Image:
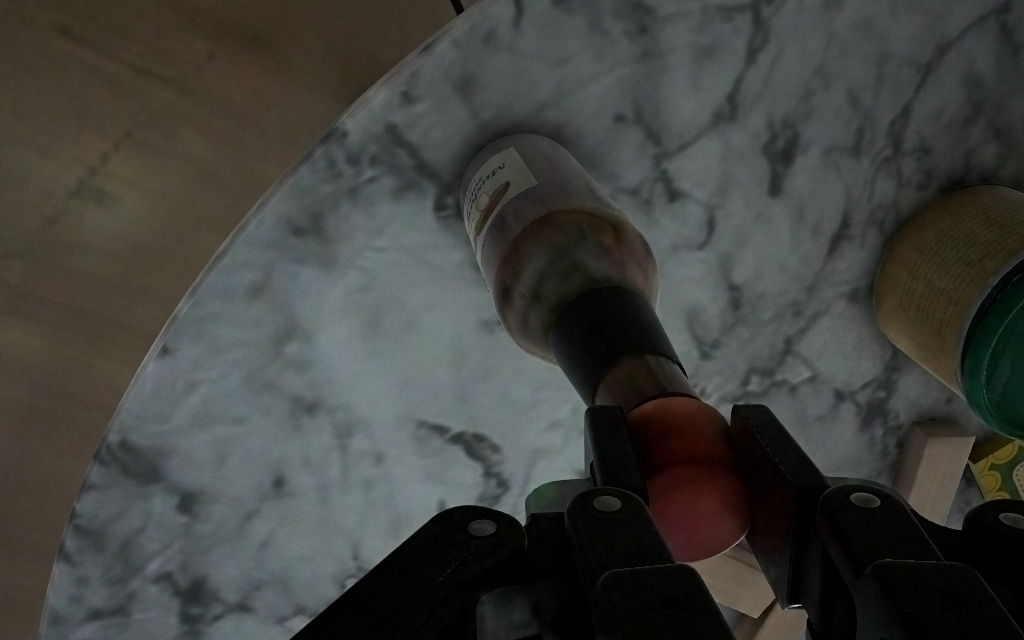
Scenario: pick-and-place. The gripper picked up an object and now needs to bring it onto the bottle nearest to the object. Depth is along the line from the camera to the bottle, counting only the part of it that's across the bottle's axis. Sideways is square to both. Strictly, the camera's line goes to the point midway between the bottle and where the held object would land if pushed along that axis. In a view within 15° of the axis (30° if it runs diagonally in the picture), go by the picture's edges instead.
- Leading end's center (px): (670, 448)
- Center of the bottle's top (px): (665, 437)
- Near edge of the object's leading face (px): (643, 402)
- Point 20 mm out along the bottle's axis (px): (700, 496)
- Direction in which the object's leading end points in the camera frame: [0.01, -0.47, 0.88]
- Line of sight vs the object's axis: 38.2°
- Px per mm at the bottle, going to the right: 4.9
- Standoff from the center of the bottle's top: 4.3 mm
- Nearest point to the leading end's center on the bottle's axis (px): (672, 448)
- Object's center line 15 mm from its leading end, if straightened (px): (697, 493)
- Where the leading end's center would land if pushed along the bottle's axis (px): (663, 436)
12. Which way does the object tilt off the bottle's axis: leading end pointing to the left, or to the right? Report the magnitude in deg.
Right, 9.9°
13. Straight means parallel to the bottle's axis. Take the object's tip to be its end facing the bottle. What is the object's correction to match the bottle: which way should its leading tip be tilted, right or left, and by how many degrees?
Left, 9.9 degrees
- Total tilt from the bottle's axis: 10.1°
